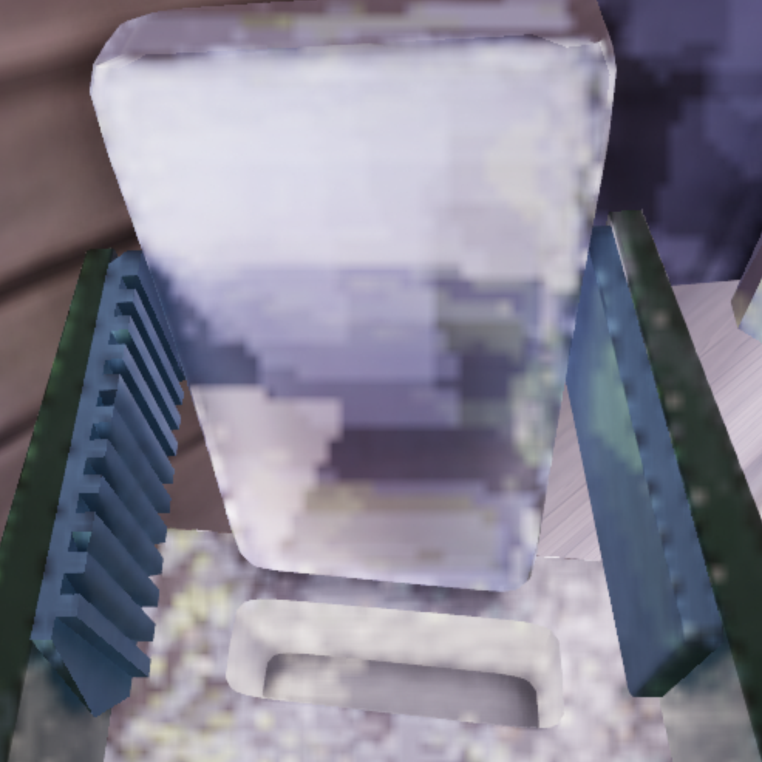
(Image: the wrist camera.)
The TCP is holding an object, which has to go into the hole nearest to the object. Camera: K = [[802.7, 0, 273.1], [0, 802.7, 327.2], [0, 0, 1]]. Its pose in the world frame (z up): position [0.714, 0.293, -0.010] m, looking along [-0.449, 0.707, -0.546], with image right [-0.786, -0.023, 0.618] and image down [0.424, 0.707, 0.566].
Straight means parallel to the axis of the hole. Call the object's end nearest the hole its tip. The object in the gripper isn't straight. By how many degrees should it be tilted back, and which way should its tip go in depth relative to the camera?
8°, tip away from the camera
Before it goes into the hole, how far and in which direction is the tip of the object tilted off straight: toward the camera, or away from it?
8° toward the camera
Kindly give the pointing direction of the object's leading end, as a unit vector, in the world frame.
[-0.12, 0.99, 0.11]
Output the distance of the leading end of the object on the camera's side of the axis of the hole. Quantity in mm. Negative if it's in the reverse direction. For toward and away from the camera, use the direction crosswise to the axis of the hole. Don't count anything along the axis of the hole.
-17.4
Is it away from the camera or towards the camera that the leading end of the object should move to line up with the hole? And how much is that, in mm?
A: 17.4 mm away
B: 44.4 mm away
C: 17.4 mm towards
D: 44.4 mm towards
C
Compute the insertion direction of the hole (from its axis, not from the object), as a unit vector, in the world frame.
[-0.22, 0.98, 0.00]
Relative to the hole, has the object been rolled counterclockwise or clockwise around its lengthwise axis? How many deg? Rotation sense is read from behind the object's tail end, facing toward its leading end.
Clockwise, 1°
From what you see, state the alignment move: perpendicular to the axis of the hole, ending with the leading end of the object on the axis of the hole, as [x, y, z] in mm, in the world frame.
[10.9, 2.5, 13.4]
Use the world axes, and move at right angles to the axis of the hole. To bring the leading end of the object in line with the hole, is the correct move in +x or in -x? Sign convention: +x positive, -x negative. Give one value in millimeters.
10.9
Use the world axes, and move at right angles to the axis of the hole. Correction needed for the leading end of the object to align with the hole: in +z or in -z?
+z
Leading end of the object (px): (382,553)
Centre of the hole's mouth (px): (389,659)
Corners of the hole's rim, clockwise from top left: (237,595), (559,624), (566,734), (221,693)
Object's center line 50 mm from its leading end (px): (366,369)
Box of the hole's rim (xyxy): [221, 595, 566, 734]
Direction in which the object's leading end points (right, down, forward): [0.14, 0.71, 0.69]
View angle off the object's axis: 30°
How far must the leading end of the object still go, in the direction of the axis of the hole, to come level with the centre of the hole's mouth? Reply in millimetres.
Can't tell exactly from nearly end-on: about 0 to 16 mm. A look from the side would help.
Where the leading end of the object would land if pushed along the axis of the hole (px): (383,561)
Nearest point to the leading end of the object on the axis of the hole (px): (388,652)
